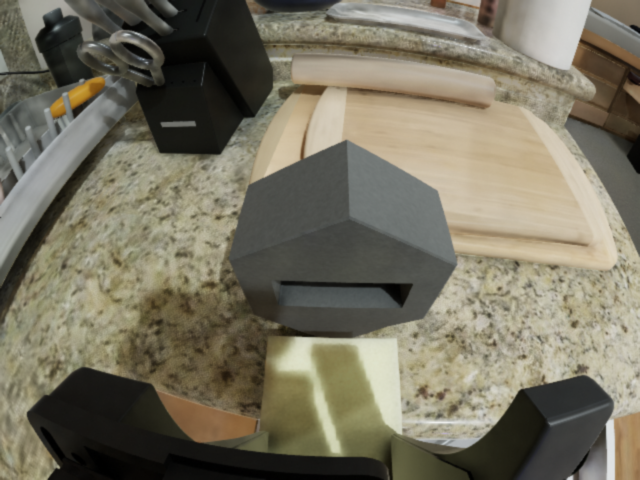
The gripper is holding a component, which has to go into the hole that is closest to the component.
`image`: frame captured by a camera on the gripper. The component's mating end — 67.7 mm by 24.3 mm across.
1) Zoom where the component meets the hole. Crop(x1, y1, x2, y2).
crop(180, 230, 430, 480)
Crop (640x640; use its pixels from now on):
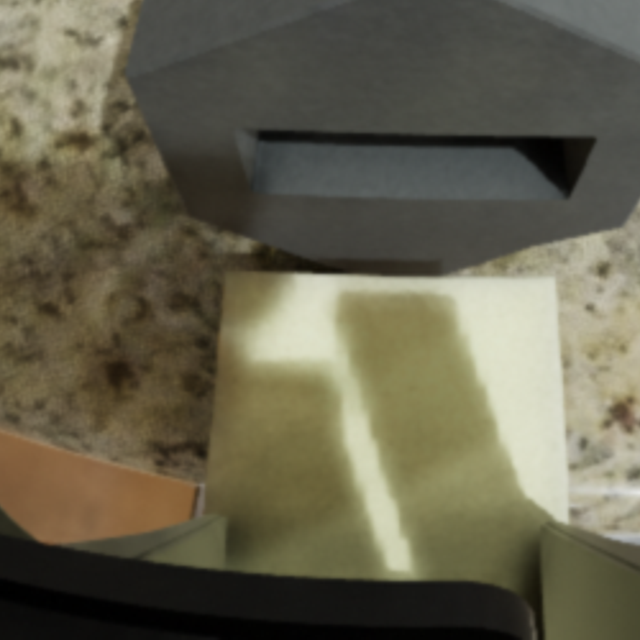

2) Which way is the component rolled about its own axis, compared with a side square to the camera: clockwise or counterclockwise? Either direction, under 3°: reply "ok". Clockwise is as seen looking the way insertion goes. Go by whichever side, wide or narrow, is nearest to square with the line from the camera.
ok

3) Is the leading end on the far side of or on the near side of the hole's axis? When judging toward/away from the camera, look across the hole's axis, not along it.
far side

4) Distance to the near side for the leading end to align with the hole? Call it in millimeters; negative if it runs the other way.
16

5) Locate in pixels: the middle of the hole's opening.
(413, 169)

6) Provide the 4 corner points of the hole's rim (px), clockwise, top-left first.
(232, 128), (598, 136), (568, 200), (250, 192)

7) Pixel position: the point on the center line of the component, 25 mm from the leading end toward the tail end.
(387, 406)

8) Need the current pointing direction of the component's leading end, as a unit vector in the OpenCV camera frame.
[0.04, -0.79, 0.61]

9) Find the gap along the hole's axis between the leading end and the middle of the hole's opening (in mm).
22

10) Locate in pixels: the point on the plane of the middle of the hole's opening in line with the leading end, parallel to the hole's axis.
(392, 200)
